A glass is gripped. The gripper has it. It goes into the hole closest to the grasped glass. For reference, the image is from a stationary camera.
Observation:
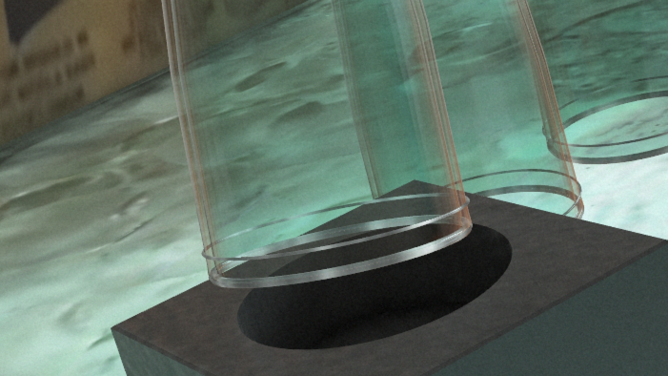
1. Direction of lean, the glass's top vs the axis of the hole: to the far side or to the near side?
far side

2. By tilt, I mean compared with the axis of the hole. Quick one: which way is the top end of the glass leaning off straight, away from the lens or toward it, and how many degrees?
Away from the lens, 11.8°

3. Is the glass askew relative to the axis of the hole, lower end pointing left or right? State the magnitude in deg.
left, 4.5 degrees

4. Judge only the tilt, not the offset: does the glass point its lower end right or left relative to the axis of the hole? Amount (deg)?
left, 4.5 degrees

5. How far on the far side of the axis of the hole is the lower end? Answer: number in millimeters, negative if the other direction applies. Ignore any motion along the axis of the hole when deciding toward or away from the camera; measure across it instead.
4.2
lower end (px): (341, 253)
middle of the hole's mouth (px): (373, 281)
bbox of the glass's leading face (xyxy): [209, 221, 473, 288]
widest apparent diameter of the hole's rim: 284 px
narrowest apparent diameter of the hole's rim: 106 px
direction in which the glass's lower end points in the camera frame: [0.20, 0.97, 0.13]
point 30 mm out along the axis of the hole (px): (340, 166)
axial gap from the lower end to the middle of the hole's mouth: 7.5 mm
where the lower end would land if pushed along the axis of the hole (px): (349, 281)
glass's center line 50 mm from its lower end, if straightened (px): (285, 58)
